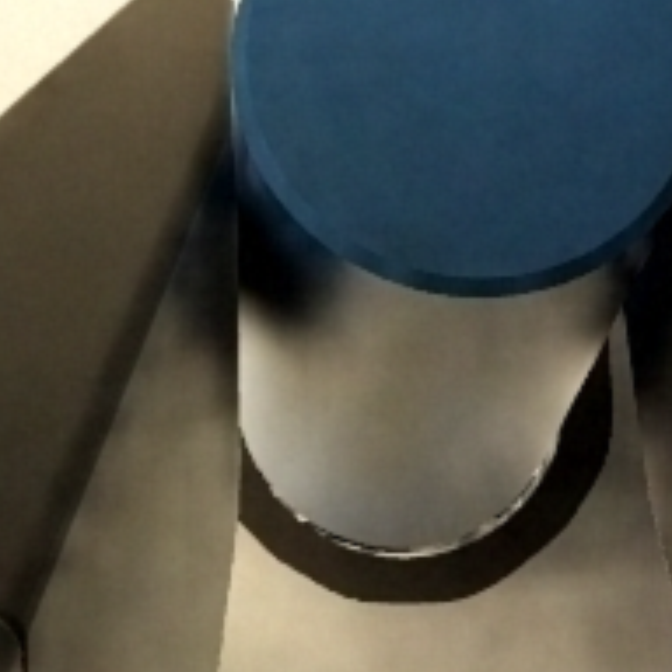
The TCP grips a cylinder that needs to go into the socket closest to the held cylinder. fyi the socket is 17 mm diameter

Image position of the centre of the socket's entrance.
(401, 387)
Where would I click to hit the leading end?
(396, 384)
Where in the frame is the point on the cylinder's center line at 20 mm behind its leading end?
(420, 280)
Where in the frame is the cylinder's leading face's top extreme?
(393, 226)
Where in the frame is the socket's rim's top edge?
(399, 219)
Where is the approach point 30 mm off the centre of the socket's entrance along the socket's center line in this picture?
(405, 365)
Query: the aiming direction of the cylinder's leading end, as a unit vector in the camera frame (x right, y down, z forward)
[-0.01, 0.42, 0.91]
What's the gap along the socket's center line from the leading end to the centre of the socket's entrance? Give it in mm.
Hard to tell when looking along the axis: about 1 to 17 mm. A side view would settle it.
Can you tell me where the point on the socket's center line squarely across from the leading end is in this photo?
(402, 383)
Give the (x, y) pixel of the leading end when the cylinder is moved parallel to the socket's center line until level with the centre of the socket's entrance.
(395, 388)
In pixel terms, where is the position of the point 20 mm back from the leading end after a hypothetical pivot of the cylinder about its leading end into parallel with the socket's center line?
(398, 370)
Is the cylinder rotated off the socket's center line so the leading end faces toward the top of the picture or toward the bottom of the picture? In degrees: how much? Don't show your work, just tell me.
Down, 11 degrees
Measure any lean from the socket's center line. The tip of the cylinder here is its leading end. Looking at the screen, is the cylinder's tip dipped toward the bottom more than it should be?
Yes
